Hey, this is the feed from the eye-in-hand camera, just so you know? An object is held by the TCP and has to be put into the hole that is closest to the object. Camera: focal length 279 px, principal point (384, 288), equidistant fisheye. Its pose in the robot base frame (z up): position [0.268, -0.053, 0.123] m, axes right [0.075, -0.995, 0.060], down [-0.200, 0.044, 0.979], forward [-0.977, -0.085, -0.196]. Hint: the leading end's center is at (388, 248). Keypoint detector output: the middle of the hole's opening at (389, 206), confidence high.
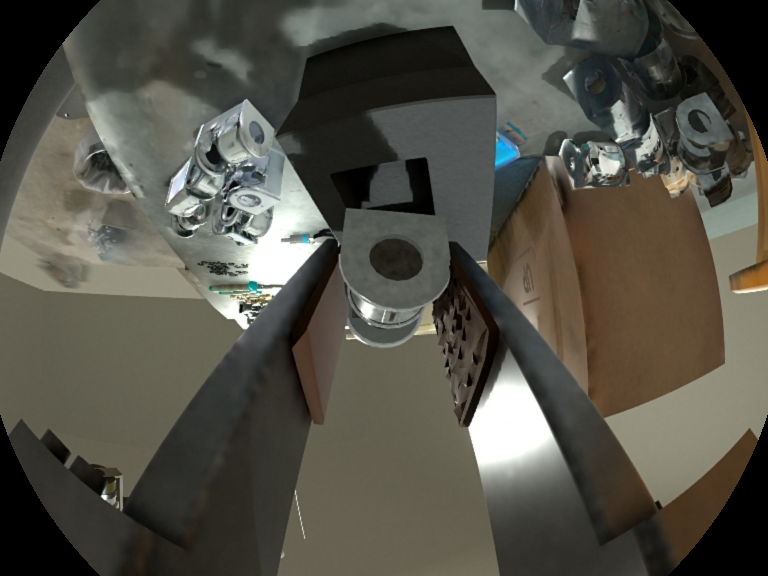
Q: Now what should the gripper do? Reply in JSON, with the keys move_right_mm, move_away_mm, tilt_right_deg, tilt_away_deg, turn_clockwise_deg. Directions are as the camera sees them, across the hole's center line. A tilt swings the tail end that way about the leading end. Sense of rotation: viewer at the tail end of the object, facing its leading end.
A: {"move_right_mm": -0.2, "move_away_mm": -0.3, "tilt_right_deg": -1, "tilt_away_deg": -1, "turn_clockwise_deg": -19}
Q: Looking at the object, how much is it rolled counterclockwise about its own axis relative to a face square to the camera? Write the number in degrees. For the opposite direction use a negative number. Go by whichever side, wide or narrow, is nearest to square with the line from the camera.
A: -6
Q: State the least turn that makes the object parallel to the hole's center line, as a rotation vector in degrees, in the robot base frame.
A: [-1, 1, 0]
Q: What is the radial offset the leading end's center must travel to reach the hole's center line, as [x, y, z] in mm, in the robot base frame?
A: [0.2, 0.2, -0.1]
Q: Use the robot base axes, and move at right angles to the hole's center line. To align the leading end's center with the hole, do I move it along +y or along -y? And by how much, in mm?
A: 0 mm
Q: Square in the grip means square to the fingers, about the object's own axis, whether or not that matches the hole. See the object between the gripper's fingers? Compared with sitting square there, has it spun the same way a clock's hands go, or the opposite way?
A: It has spun the same way as a clock's hands, by 5°.
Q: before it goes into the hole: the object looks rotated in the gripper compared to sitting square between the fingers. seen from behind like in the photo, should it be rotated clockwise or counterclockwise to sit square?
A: counterclockwise
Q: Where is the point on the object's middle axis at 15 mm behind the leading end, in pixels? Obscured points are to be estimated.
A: (388, 288)
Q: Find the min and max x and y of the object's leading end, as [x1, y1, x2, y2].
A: [346, 208, 444, 277]
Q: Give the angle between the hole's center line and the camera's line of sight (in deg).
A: 45
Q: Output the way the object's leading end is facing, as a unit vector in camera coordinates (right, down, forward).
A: [0.02, -0.89, 0.45]
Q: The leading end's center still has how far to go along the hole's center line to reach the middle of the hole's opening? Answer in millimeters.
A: 19 mm
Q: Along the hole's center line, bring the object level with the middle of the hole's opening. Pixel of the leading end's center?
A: (390, 207)
